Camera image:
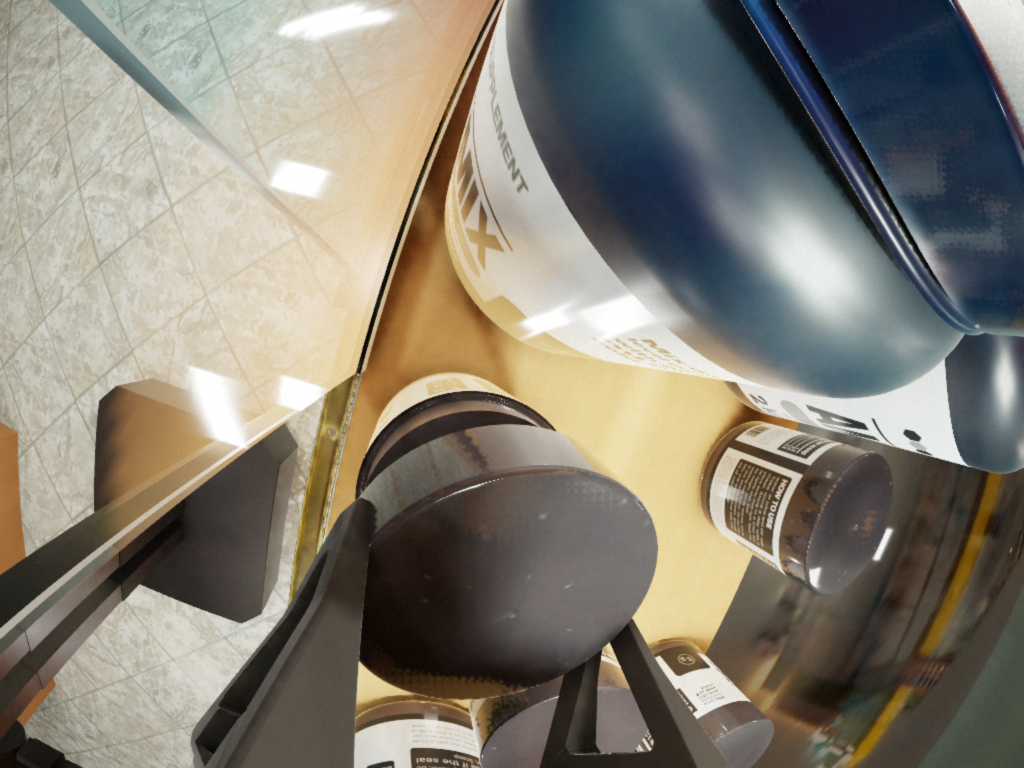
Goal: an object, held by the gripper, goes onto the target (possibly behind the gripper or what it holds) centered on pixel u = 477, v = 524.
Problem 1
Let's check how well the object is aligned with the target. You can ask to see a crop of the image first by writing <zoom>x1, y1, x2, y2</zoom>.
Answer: <zoom>280, 300, 680, 700</zoom>
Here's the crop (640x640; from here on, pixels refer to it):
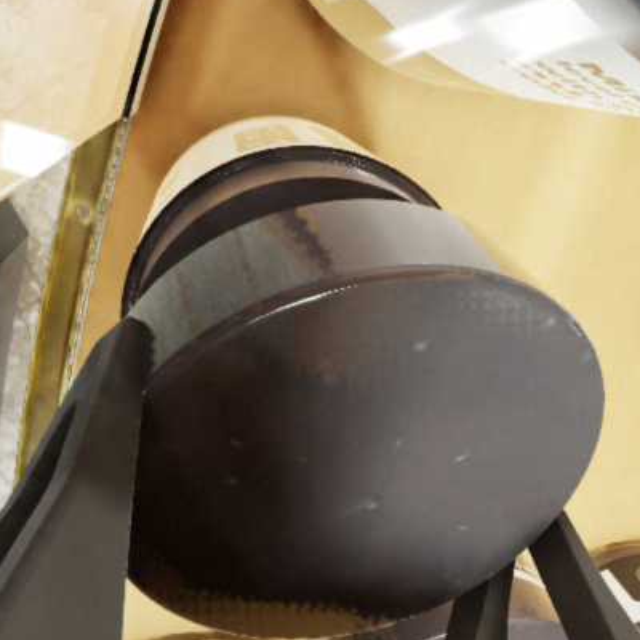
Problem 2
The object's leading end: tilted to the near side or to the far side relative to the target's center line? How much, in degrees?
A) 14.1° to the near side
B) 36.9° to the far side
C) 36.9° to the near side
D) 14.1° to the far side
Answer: A
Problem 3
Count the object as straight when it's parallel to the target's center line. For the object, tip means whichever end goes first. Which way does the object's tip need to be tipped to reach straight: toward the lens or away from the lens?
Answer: Away from the lens, by 14.1°.
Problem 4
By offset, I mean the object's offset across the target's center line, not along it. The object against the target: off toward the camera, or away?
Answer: away
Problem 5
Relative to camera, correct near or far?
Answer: Near
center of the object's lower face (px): (335, 411)
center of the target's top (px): (315, 359)
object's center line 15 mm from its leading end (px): (356, 463)
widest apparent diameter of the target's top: 364 px
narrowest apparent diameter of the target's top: 329 px
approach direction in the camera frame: [-0.21, -0.11, 0.97]
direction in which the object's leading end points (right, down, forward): [-0.29, -0.33, 0.90]
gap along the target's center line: 23.2 mm
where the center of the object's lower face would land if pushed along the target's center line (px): (317, 364)
